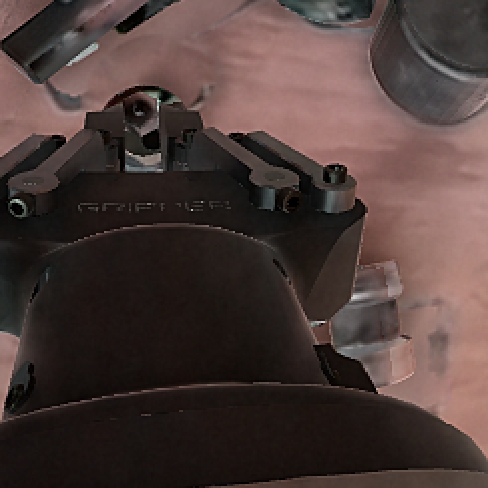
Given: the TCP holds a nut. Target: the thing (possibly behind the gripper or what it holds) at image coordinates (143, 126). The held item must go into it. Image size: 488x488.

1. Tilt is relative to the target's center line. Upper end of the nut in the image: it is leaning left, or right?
right
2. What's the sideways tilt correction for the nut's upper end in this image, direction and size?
Left, 8.1°
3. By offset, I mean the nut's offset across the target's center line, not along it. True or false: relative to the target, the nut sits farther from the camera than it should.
True
